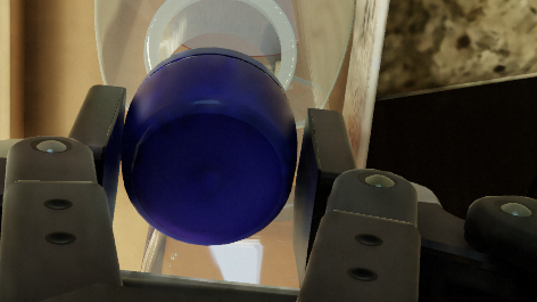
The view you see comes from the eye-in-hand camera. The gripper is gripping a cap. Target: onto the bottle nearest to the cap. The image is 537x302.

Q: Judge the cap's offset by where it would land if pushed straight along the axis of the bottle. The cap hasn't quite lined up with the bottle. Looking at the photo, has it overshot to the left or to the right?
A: It has overshot to the left.
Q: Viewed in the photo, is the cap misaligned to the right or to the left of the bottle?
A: Left
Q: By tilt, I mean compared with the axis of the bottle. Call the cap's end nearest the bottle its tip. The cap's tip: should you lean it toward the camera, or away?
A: away
